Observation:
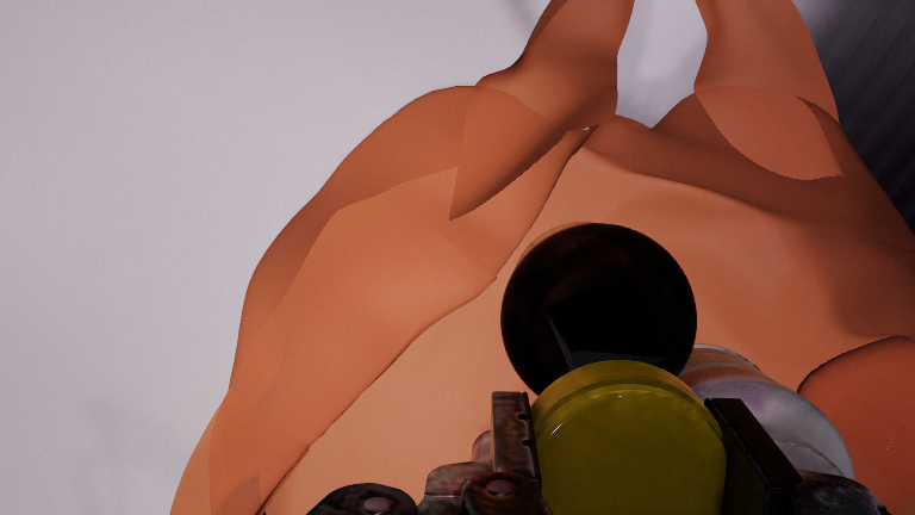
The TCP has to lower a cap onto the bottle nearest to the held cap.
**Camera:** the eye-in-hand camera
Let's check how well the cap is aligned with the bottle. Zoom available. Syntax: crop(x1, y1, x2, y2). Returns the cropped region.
crop(360, 45, 830, 515)
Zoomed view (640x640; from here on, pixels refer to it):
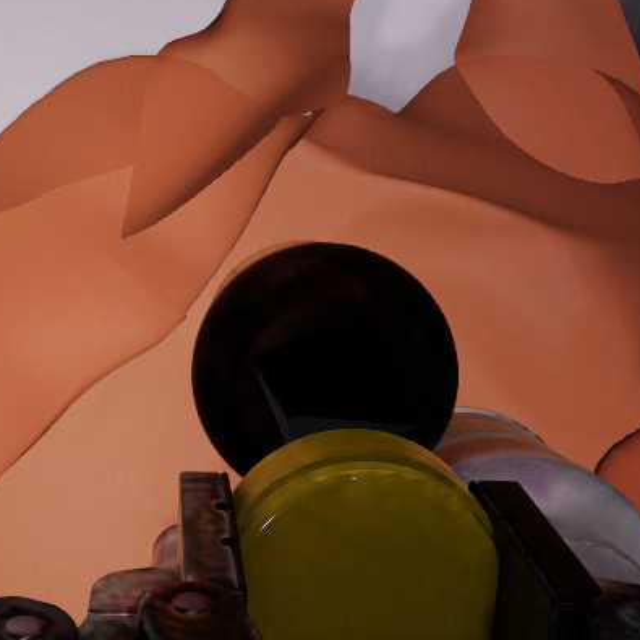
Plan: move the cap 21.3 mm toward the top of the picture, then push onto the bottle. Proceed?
Not yet. Tilt the cap's rear end 5° to the left and 12° toward the top of the picture, pivoting on its leading end. Then make that move, and slide it straight on.
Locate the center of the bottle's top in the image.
(334, 395)
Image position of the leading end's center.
(347, 554)
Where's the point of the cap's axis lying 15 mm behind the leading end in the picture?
(365, 606)
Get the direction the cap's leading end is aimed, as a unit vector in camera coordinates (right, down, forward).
[0.02, -0.25, 0.97]
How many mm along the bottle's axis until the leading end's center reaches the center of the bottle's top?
Unclear when looking along the axis: probably 0 to 20 mm. A side view would help.
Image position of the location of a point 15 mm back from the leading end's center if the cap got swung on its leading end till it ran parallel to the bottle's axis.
(357, 585)
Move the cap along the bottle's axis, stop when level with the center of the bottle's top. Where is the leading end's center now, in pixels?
(337, 524)
